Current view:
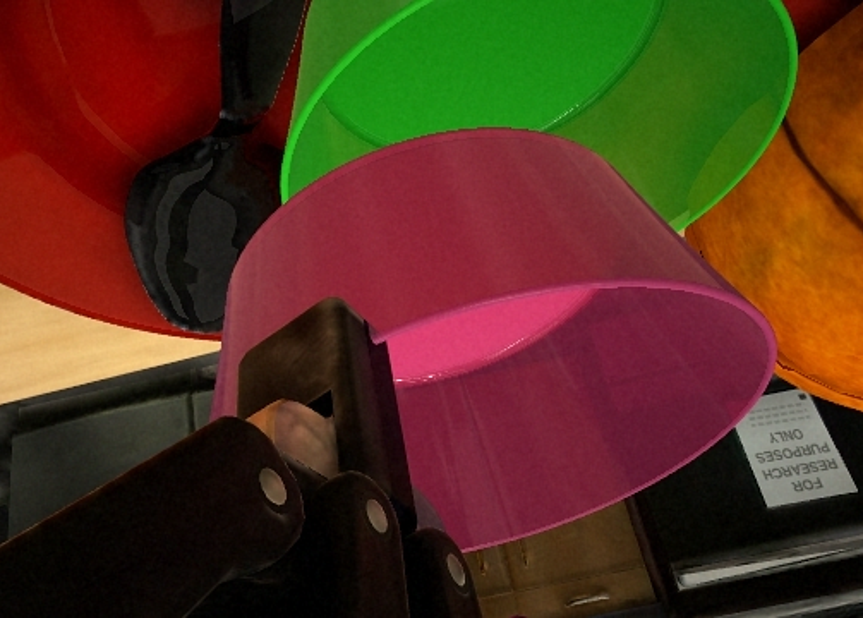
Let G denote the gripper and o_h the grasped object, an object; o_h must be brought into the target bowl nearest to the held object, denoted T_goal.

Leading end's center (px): (428,272)
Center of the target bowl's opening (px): (533,165)
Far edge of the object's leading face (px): (467,359)
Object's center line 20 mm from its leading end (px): (451,342)
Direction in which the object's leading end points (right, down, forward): [-0.20, -0.81, 0.55]
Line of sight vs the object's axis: 56 deg
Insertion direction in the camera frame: [-0.17, -0.84, 0.51]
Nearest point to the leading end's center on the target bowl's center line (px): (552,219)
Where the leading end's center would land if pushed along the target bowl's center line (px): (414,219)
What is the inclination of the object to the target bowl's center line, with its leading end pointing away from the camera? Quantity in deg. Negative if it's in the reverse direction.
+2
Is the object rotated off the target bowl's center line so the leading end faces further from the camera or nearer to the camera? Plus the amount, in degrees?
2 deg further
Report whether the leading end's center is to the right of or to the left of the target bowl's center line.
Left
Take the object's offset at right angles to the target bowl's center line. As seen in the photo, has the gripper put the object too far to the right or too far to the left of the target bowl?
It has put it too far to the left.
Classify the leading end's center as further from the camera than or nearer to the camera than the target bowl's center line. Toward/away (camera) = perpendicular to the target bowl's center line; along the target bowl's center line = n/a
Further
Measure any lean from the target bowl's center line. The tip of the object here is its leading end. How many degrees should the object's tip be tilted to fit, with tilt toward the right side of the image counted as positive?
3°
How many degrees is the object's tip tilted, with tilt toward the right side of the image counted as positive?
-3°
